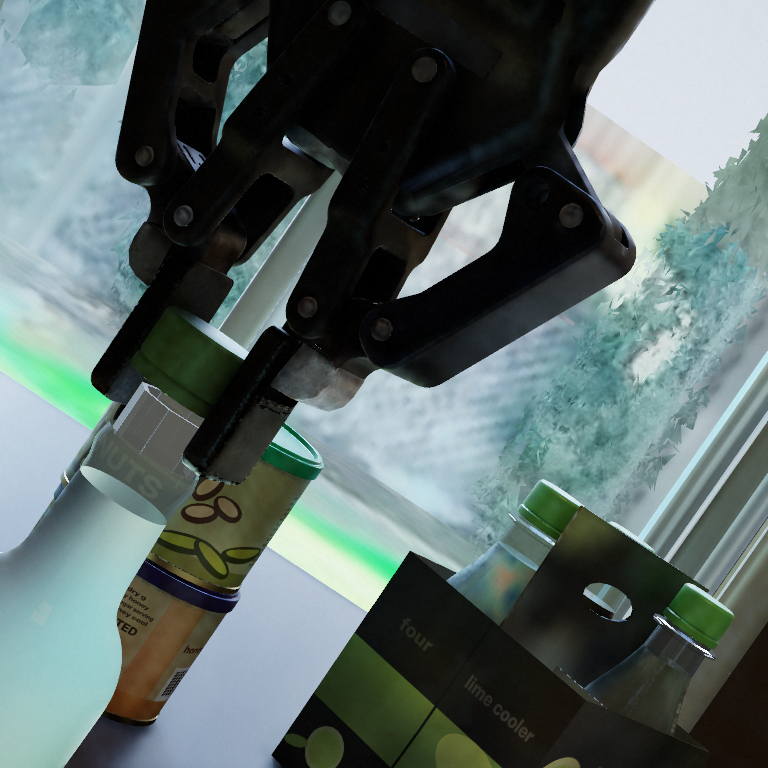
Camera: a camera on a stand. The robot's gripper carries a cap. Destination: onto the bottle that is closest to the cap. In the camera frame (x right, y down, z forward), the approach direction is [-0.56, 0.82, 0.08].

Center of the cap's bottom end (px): (180, 394)
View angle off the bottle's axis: 82 deg
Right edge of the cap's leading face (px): (229, 428)
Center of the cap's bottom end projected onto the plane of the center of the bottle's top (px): (173, 404)
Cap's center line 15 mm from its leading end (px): (217, 341)
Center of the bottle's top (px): (181, 409)
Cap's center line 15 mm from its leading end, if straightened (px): (216, 340)
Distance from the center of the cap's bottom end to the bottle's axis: 2.3 mm
